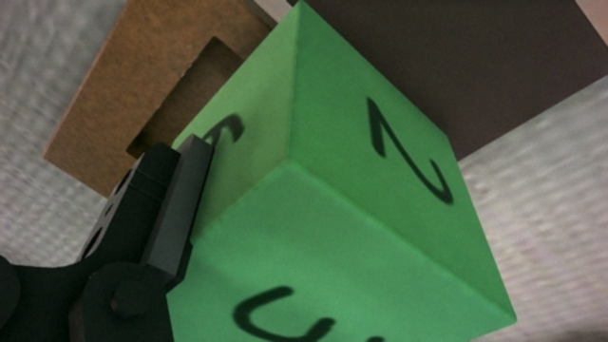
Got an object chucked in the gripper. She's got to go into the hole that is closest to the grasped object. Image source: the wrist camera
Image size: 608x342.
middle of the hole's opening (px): [239, 158]
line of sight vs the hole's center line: 43 degrees
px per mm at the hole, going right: 2.6
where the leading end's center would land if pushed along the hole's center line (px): [312, 125]
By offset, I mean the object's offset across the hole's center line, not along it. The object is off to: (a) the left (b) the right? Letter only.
b
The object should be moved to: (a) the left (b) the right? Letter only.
a
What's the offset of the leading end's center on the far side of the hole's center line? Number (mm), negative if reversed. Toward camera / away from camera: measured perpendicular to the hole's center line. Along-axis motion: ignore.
-26.7
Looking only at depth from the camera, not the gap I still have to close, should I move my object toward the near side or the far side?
Toward the far side.
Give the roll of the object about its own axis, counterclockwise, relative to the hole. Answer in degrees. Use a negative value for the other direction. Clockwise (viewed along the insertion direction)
-1
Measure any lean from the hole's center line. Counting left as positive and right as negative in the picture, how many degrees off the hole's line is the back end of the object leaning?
-8°
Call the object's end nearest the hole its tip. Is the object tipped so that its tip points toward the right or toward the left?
Its tip points toward the left.
